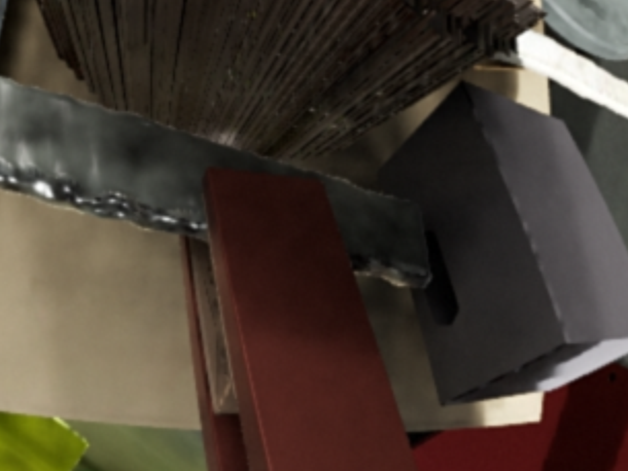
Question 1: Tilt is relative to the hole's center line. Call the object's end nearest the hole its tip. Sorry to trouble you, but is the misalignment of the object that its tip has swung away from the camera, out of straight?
No
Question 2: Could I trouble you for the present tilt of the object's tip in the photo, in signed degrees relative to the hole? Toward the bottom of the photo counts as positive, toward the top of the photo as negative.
+8°
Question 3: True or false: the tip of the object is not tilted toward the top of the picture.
True
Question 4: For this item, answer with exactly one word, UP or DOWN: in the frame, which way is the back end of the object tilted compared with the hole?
UP
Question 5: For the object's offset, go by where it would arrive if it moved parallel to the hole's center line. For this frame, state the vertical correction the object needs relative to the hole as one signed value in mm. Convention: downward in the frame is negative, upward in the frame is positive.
-7 mm
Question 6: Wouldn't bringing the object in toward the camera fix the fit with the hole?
Yes
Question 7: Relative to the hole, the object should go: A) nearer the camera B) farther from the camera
A
